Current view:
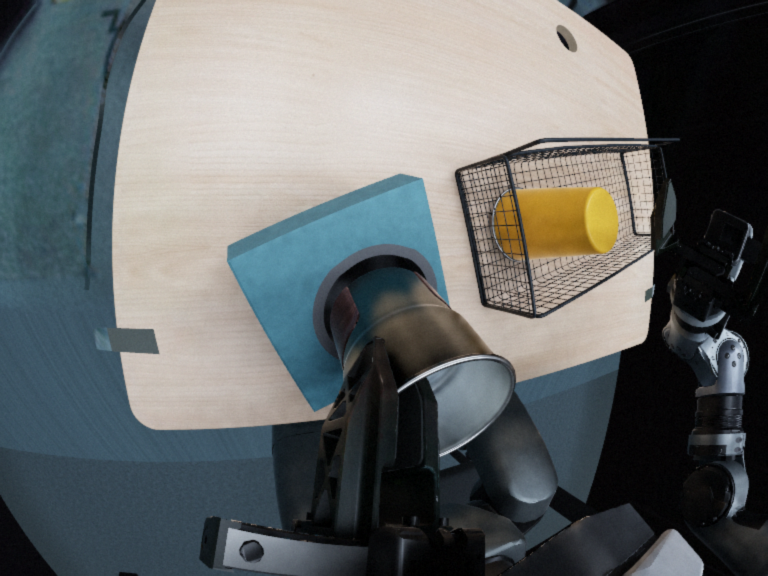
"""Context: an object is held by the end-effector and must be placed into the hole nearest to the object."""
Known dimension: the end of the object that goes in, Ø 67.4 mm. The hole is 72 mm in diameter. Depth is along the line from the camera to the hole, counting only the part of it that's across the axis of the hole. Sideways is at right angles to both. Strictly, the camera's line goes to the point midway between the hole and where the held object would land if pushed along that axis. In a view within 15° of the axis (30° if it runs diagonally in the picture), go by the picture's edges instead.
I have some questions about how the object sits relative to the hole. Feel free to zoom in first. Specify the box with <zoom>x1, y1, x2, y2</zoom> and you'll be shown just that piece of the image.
<zoom>300, 150, 610, 460</zoom>
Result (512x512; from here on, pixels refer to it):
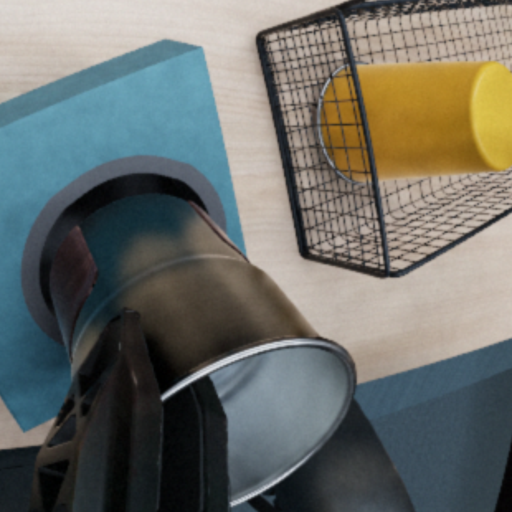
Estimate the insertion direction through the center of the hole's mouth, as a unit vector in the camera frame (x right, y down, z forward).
[-0.41, -0.39, 0.82]
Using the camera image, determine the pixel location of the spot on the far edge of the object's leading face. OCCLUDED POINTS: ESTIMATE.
(176, 311)
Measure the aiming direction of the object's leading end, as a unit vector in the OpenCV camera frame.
[-0.33, -0.52, 0.79]
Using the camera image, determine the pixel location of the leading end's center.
(135, 267)
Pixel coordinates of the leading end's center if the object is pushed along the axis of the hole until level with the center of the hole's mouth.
(129, 261)
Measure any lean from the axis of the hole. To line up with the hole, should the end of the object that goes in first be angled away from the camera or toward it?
away
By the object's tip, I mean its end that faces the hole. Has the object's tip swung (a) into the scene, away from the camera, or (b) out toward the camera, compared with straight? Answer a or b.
b
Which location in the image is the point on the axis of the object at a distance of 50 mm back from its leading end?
(188, 361)
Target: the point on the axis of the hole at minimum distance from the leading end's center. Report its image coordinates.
(136, 267)
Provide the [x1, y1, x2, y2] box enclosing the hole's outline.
[39, 173, 212, 341]
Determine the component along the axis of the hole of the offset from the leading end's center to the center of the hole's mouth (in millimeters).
5 mm
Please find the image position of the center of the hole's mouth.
(131, 261)
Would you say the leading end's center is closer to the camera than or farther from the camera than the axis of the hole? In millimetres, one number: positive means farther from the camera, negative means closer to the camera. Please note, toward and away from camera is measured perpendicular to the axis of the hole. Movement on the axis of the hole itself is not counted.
-1
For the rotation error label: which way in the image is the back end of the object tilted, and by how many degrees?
Left, 8.8°
